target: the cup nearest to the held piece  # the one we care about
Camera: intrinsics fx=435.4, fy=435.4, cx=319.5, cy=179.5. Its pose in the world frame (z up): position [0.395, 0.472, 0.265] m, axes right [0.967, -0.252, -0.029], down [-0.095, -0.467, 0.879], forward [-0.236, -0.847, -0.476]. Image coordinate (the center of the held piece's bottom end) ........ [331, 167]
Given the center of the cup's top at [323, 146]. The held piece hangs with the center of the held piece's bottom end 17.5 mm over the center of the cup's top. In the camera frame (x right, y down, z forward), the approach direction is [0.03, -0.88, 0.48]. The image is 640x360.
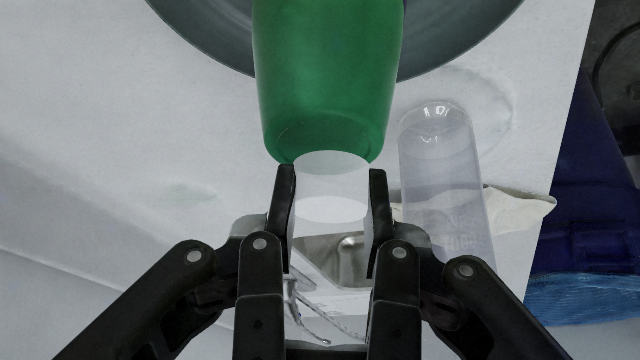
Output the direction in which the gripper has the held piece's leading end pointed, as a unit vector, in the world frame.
[0.04, 0.08, -1.00]

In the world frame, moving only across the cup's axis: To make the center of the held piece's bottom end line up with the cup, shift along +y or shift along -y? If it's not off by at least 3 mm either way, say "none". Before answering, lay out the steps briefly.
Move right ≈ -3.4 mm, along [0.97, -0.25, 0.00]
Move to the far side ≈ 12.3 mm, along [-0.25, -0.97, 0.00]
y: -3.4 × -0.25 + 12.3 × -0.97 = -11.1 mm
Answer: -y

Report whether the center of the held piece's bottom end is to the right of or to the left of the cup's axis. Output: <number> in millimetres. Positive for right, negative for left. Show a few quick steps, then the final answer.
Leading end at [331, 167], cup at [323, 146]
Gap along the axis ≈ 17.5 mm
Pushed straight on, it lands at [332, 130]
Its miss has a component of 8.2 px right
Scale that way ≈ 2.4 px/mm
Offset = 8.2 / 2.4 = 3.4 mm
Answer: +3.4

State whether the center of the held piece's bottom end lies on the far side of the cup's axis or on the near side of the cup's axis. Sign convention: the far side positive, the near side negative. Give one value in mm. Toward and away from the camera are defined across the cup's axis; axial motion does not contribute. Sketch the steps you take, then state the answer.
Leading end at [331, 167], cup at [323, 146]
Gap along the axis ≈ 17.5 mm
Pushed straight on, it lands at [332, 130]
Its miss has a component of 16.5 px to the near side
Scale that way ≈ 1.34 px/mm
Offset = 16.5 / 1.34 = 12.3 mm
Answer: -12.3

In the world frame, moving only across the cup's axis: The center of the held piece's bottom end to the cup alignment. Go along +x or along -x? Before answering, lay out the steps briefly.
Move right ≈ -3.4 mm, along [0.97, -0.25, 0.00]
Move to the far side ≈ 12.3 mm, along [-0.25, -0.97, 0.00]
x: -3.4 × 0.97 + 12.3 × -0.25 = -6.4 mm
Answer: -x

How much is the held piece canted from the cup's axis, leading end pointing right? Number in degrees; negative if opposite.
+1

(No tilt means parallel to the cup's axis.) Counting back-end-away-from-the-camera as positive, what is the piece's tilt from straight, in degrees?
5 degrees

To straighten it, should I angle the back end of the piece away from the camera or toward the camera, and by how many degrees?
Toward the camera, 5 degrees

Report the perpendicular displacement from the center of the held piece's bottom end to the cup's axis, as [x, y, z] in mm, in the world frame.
[-6.4, -11.0, 0.0]

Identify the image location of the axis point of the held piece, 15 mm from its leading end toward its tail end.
[329, 204]

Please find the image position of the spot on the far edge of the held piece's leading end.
[330, 182]

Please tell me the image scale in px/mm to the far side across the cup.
1.3

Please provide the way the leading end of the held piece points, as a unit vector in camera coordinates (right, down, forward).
[0.05, -0.92, 0.39]

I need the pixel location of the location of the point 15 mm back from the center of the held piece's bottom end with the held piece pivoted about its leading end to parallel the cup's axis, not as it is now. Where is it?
[330, 203]

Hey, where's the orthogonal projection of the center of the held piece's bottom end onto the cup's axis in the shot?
[322, 182]
